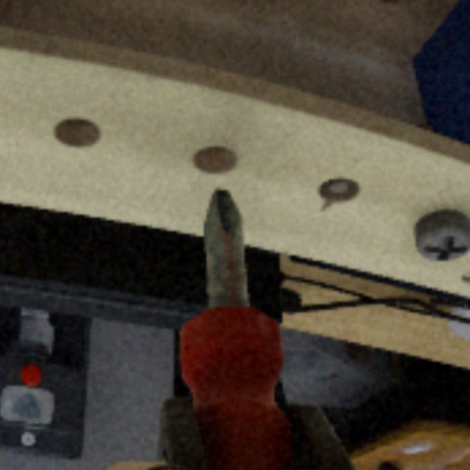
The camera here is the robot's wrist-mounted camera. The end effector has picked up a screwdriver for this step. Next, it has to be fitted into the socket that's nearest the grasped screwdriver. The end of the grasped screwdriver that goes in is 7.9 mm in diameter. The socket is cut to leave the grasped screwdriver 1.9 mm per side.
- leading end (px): (220, 193)
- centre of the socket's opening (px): (215, 160)
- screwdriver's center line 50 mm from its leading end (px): (230, 330)
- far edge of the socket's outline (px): (215, 173)
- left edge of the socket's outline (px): (194, 161)
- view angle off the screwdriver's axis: 42°
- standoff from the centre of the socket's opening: 9 mm
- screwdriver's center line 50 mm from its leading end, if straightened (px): (223, 353)
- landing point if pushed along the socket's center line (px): (219, 168)
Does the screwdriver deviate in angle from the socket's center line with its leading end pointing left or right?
left
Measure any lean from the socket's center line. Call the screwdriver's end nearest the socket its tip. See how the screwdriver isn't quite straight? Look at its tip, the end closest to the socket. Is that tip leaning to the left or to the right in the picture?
Left
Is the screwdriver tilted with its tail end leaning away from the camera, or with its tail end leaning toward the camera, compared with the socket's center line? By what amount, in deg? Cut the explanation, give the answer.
toward, 13°
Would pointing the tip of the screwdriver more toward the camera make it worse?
No
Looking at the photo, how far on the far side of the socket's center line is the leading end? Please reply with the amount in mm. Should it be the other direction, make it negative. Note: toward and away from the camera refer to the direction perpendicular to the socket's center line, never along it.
4
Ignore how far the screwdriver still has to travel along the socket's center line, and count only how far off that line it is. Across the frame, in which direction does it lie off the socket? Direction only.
right
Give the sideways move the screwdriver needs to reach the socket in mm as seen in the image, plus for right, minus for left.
-1 mm
